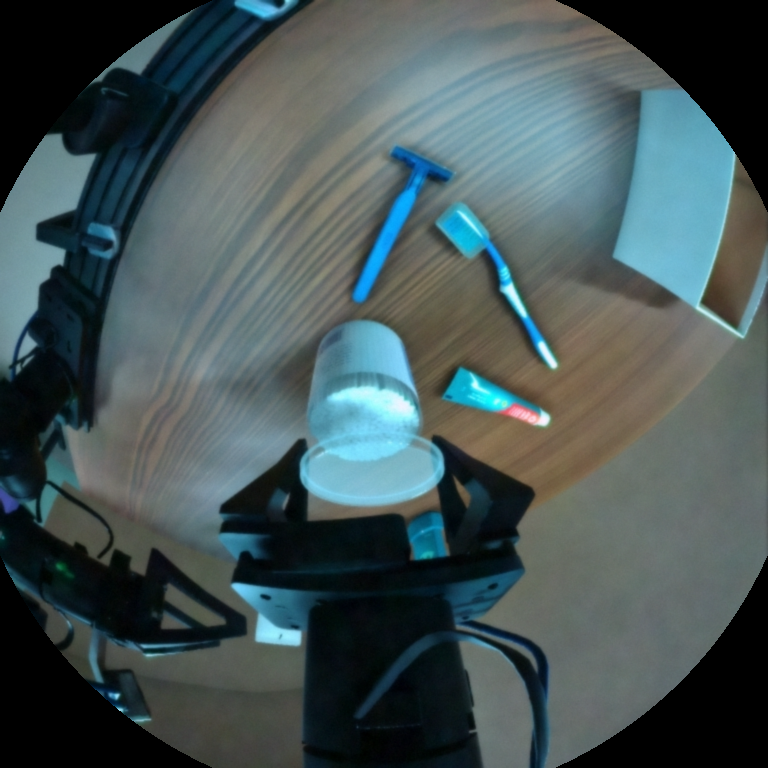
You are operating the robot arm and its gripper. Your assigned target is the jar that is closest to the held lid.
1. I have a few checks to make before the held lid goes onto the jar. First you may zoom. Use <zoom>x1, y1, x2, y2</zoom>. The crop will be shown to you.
<zoom>280, 370, 480, 570</zoom>
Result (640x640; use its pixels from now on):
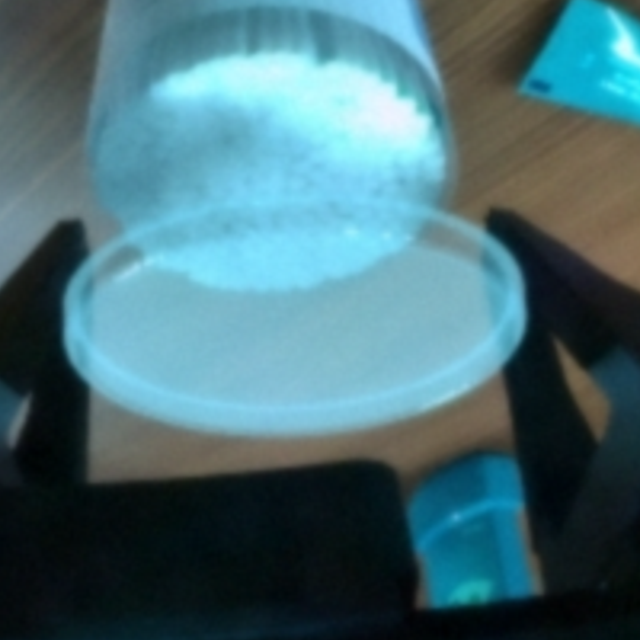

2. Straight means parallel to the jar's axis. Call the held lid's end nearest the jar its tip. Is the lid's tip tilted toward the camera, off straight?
Yes.

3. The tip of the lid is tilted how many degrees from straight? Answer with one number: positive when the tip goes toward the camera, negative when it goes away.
+6°

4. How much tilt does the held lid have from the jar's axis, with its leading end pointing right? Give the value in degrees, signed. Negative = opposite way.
1
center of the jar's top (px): [271, 190]
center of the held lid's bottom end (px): [295, 324]
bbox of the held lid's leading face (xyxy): [65, 191, 522, 410]
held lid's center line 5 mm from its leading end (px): [296, 349]
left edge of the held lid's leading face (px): [69, 330]
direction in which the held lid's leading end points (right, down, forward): [-0.07, -0.71, 0.70]
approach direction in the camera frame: [-0.08, -0.63, 0.77]
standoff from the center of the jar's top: 32.1 mm
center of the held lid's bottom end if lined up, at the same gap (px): [278, 324]
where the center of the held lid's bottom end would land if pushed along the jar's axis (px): [285, 190]
